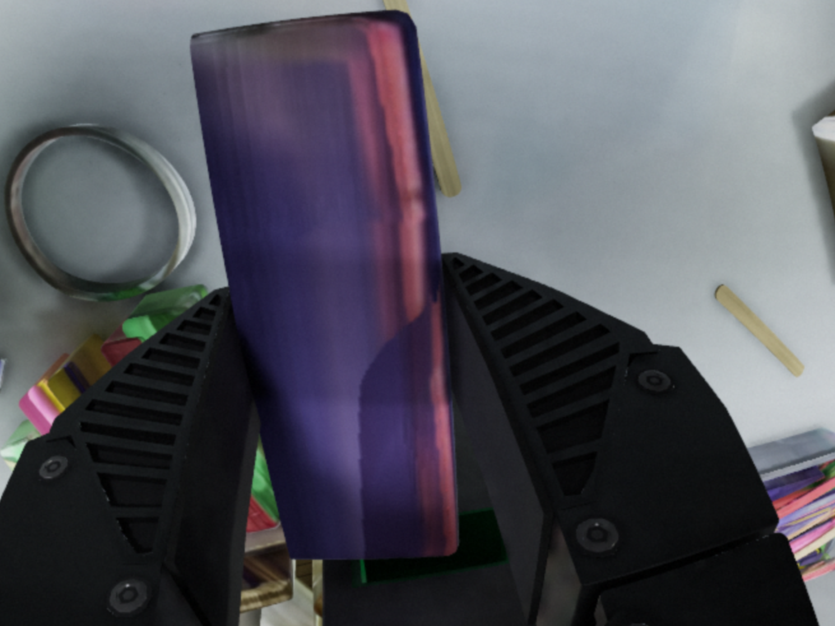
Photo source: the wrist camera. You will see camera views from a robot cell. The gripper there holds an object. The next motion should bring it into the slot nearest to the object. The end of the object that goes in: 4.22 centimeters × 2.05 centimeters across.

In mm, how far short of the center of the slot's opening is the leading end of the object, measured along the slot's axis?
9.0 mm
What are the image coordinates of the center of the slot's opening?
[437, 544]
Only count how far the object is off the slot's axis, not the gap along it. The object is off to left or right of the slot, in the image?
Left
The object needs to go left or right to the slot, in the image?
Right
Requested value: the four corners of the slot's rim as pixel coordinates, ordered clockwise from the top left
[357, 530], [504, 507], [523, 556], [361, 583]
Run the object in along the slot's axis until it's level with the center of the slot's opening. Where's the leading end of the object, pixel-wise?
[378, 558]
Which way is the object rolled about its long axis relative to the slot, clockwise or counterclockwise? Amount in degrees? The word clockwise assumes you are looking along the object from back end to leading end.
6° clockwise
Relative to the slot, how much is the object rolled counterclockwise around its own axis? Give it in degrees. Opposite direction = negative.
-6
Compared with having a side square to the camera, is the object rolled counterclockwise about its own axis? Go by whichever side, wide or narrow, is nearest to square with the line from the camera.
No
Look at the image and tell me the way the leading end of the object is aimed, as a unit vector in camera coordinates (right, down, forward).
[0.11, 0.89, 0.44]
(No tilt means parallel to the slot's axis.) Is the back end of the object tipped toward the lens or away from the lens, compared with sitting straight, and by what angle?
Toward the lens, 6°
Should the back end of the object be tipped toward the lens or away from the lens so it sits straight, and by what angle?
Away from the lens, 6°
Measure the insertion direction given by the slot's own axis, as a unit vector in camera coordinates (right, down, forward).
[0.13, 0.93, 0.34]
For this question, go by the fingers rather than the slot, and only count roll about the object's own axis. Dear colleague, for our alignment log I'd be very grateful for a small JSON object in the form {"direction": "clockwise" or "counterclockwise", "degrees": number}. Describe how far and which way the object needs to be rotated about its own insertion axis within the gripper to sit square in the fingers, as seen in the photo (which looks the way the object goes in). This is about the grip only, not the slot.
{"direction": "counterclockwise", "degrees": 6}
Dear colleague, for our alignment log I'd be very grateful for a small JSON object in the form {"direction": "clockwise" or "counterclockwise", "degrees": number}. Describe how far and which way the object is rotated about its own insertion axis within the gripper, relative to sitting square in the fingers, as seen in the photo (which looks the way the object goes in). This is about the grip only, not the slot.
{"direction": "clockwise", "degrees": 6}
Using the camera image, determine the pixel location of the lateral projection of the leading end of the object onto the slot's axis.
[436, 520]
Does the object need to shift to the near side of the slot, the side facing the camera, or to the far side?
far
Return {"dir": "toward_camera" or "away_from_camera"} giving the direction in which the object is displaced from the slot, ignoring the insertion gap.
{"dir": "toward_camera"}
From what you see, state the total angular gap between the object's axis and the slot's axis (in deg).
6
